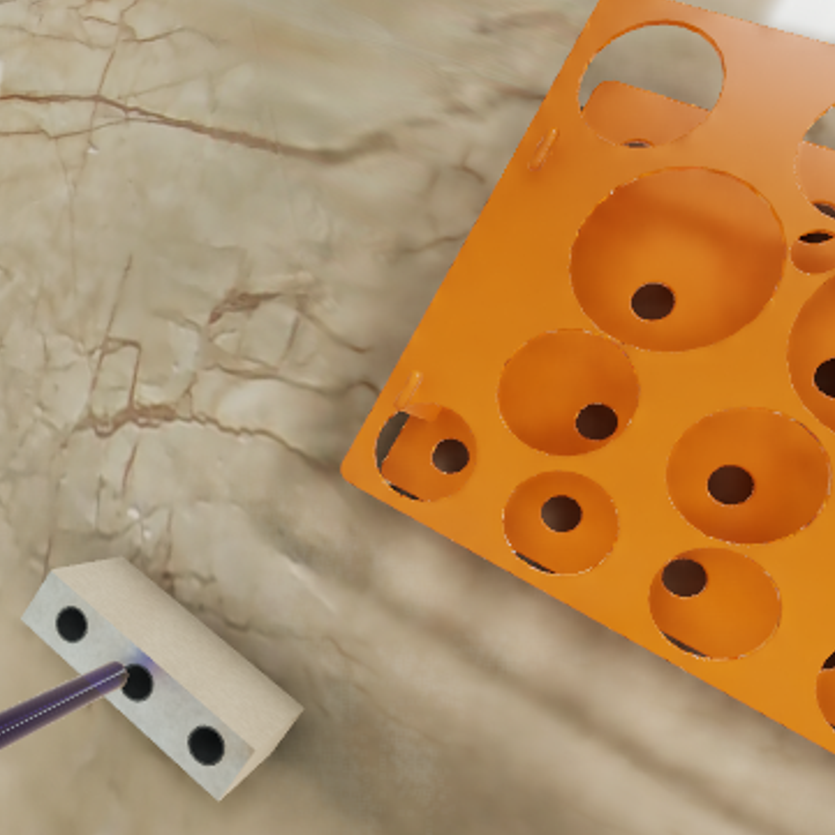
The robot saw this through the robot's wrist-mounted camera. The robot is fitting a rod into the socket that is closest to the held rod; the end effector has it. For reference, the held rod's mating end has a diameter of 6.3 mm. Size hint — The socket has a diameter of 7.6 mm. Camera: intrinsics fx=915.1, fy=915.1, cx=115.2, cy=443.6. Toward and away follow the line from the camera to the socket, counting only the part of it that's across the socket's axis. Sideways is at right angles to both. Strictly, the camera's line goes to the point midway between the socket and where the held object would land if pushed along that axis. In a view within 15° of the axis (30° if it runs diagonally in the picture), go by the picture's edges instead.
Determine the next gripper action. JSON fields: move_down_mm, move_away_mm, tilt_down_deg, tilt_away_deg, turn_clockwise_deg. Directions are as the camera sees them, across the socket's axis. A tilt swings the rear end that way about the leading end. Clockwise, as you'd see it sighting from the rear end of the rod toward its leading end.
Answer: {"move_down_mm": 3.6, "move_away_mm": -2.5, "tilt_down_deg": -1, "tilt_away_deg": 1, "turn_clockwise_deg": 0}
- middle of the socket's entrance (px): (136,682)
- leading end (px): (119,672)
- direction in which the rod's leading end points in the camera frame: [0.43, 0.02, 0.90]
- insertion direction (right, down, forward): [0.45, 0.03, 0.89]
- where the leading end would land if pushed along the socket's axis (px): (121,671)
